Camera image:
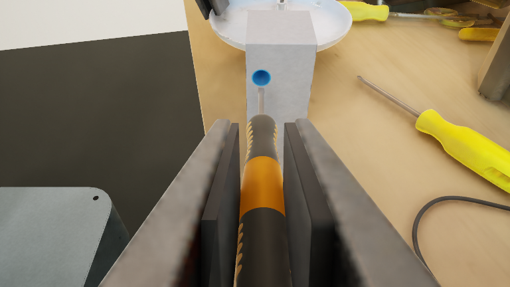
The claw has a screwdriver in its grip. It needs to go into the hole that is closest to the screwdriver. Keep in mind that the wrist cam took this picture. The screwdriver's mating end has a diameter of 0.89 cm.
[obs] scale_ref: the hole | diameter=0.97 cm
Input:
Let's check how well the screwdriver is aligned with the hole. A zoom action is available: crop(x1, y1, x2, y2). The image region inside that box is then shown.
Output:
crop(230, 30, 330, 130)
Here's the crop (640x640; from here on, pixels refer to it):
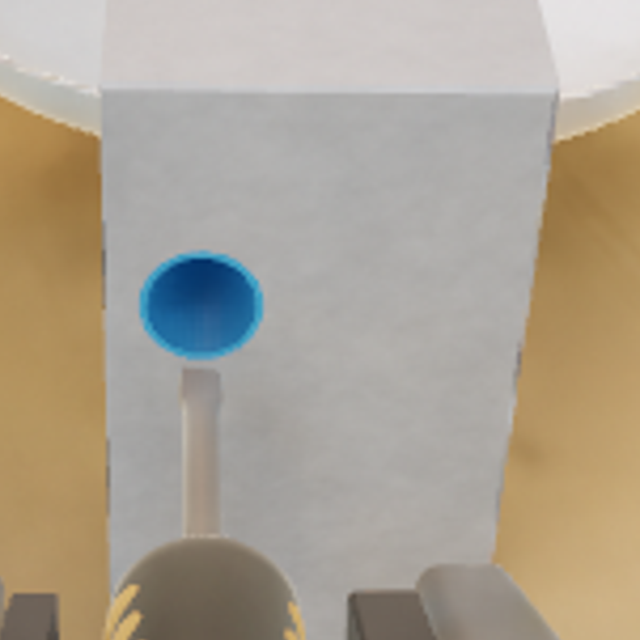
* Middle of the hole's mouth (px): [201, 306]
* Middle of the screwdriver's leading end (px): [200, 372]
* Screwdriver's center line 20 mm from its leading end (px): [203, 477]
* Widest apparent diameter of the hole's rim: 110 px
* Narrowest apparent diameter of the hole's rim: 95 px
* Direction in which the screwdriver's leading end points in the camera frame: [0.01, -0.53, 0.85]
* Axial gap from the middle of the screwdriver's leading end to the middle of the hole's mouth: 13 mm
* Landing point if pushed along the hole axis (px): [201, 287]
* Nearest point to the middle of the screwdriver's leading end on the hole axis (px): [200, 392]
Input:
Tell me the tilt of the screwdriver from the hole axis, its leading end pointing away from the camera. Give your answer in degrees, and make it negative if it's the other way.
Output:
11
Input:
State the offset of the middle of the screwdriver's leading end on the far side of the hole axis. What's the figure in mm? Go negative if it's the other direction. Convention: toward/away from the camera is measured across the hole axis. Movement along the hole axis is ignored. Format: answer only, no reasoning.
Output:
-2
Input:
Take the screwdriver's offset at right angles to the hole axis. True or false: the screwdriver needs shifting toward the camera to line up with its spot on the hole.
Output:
False
